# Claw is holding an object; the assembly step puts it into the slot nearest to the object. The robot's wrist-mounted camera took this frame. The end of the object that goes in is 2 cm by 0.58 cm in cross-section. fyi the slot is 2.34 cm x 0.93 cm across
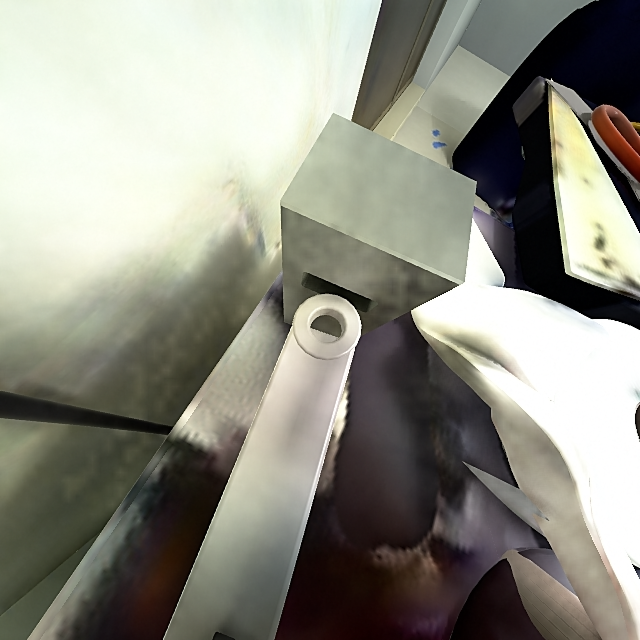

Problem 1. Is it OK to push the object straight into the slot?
Not yet. Roll the object 8° clockwise, as seen from its tail end. Shift the object 2.2 mm to the near side. Then guide it straight in.
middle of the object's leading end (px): (336, 298)
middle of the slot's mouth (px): (337, 293)
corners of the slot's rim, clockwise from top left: (303, 270), (379, 303), (366, 313), (300, 285)
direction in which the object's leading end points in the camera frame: [0.33, -0.89, 0.32]
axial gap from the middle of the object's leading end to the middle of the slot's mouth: 0.5 mm
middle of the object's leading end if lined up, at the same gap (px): (337, 295)
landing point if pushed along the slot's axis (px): (337, 297)
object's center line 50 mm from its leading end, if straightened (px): (268, 482)
